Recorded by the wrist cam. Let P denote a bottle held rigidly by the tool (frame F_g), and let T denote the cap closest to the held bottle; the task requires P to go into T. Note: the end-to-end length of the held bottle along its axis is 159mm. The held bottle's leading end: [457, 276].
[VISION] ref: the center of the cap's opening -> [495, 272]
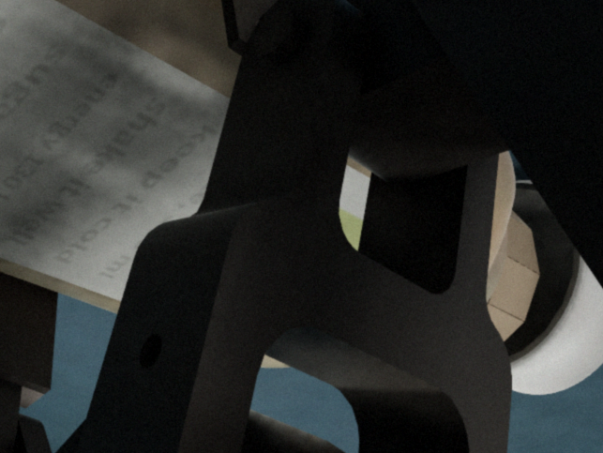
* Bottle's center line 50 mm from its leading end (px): [289, 188]

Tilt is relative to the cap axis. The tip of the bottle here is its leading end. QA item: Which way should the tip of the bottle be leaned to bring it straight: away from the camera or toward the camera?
The tip should be leaned 11° toward the camera.

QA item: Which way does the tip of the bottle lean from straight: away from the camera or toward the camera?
The tip leans 11° away from the camera.

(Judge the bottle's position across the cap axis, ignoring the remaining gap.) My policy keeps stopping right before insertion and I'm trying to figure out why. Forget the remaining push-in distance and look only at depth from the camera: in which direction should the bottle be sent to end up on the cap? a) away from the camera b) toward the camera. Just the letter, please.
b

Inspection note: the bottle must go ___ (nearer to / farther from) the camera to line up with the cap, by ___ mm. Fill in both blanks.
Nearer to, 3 mm
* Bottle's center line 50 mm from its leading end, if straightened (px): [262, 176]
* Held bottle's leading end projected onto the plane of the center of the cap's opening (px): [476, 285]
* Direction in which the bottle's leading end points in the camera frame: [0.74, 0.41, 0.53]
